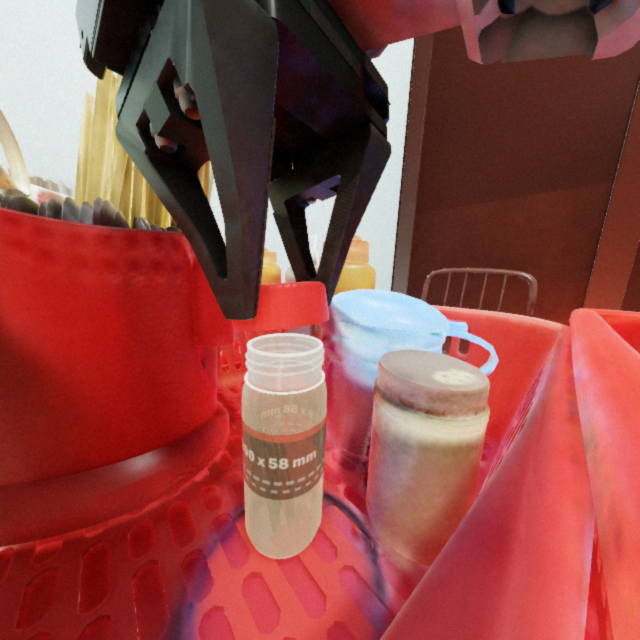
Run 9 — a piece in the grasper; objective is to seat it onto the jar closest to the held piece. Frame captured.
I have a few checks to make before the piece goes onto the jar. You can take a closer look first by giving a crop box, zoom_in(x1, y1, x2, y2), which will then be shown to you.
zoom_in(200, 220, 360, 380)
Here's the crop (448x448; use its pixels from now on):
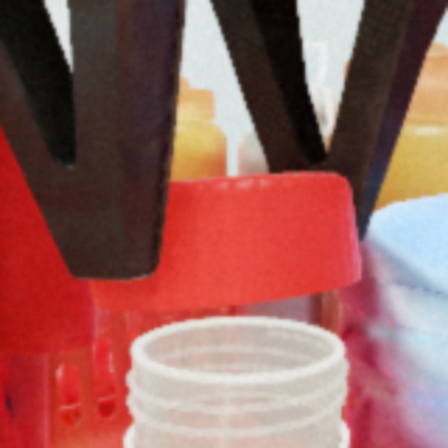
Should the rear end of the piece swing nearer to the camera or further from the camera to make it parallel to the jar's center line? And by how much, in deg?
6° nearer
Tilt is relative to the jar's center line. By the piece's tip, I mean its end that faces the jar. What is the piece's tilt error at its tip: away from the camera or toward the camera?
The tip is off by 6° toward the camera.
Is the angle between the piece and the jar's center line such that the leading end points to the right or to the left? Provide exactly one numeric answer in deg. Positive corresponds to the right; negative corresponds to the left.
6
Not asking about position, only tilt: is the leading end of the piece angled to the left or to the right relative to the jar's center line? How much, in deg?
6° right
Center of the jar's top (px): [240, 341]
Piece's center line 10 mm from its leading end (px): [225, 228]
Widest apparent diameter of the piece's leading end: 269 px
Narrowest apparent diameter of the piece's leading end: 28 px
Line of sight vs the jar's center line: 74°
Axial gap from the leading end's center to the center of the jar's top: 8 mm
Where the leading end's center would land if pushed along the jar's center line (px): [231, 338]
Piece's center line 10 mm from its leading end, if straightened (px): [231, 228]
